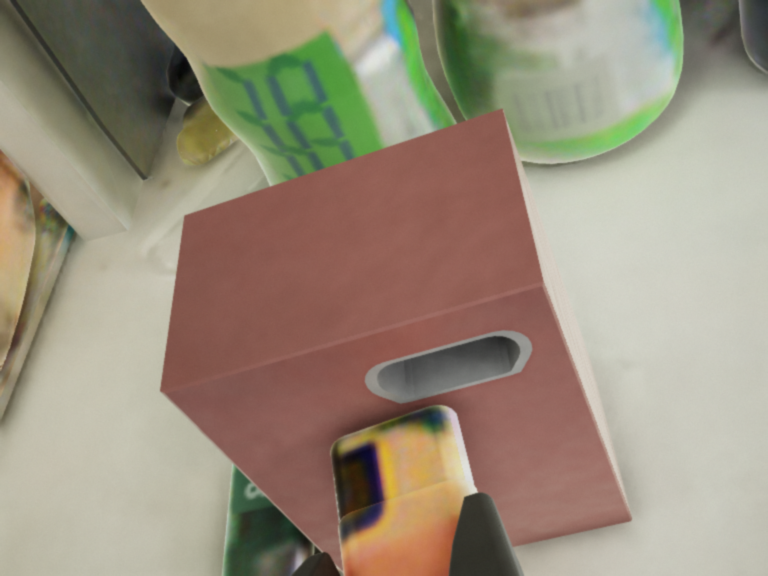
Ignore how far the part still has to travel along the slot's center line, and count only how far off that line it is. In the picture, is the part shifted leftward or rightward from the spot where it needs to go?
It's shifted leftward.
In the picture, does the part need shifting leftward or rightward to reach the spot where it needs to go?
It needs shifting rightward.
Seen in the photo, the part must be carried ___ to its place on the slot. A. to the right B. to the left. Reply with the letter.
A
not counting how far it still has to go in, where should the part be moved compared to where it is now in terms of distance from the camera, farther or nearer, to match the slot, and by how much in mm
nearer, 12.4 mm
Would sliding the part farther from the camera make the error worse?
Yes
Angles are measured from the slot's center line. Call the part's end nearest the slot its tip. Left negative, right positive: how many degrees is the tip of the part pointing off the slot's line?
-5.4°
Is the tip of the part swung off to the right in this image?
No.
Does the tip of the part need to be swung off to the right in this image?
Yes.
